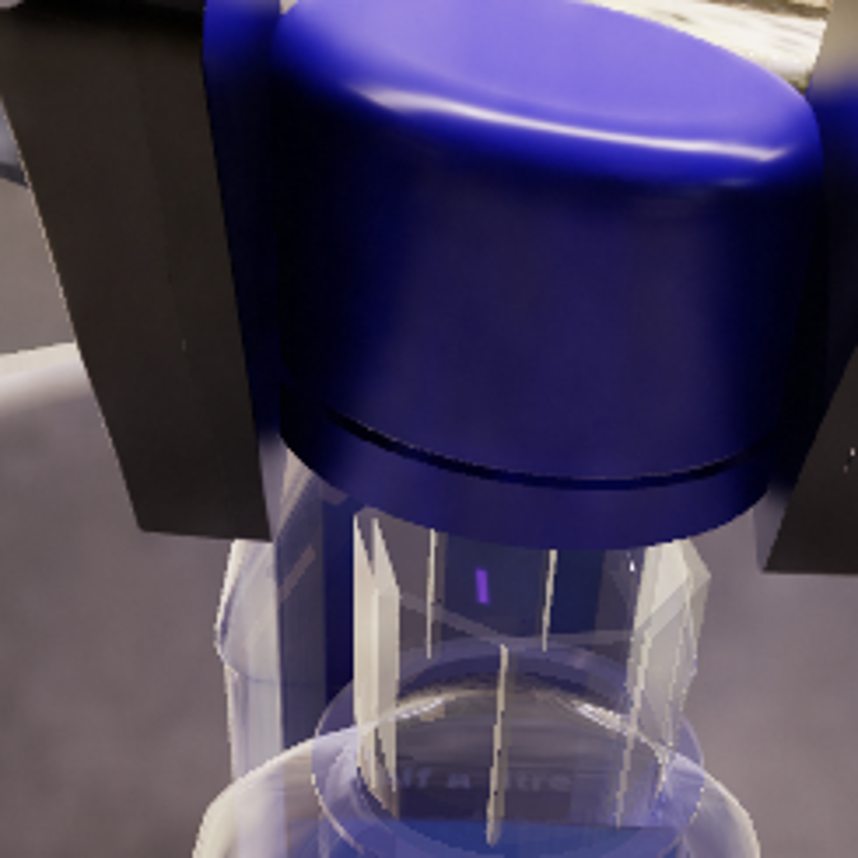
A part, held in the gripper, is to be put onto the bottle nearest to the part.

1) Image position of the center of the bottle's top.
(537, 545)
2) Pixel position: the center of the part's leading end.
(537, 416)
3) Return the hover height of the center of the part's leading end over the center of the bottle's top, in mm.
15 mm
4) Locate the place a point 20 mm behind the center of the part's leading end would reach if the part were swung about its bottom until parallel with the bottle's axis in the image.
(567, 99)
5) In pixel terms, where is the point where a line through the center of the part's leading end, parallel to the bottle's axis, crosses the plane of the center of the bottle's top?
(520, 598)
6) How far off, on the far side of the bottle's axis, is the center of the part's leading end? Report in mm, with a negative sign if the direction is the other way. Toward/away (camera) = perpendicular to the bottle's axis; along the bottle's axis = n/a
-7
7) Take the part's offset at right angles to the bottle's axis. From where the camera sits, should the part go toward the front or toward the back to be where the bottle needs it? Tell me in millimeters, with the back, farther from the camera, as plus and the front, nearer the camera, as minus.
+7 mm
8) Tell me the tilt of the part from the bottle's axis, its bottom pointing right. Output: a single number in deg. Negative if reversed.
1
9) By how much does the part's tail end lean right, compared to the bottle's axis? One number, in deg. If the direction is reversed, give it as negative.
-1
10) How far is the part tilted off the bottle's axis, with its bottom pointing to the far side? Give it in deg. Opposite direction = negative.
-1
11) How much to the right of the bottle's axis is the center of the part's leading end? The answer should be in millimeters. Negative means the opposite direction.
-1
